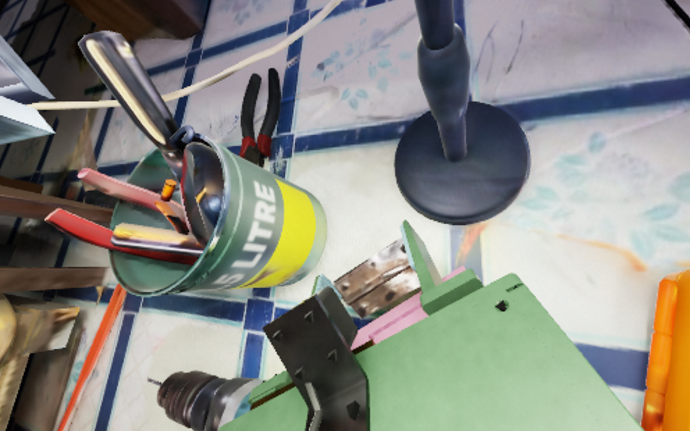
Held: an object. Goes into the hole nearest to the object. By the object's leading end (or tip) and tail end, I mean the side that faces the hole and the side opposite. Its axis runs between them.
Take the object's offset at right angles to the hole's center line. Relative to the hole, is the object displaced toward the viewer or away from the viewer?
Away from the viewer
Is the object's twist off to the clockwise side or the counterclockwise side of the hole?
clockwise
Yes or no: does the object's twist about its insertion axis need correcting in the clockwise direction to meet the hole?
No
